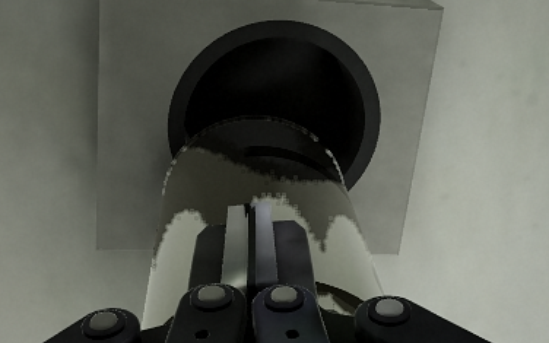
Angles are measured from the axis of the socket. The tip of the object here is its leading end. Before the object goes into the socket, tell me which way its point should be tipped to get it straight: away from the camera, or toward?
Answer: Toward
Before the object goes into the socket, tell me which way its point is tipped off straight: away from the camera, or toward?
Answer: Away
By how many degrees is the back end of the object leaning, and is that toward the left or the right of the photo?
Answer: 5°, toward the left.
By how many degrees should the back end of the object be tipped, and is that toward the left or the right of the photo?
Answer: 5°, toward the right.
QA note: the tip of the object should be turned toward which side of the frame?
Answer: Left
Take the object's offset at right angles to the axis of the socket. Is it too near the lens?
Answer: No
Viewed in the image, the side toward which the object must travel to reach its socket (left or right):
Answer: Right
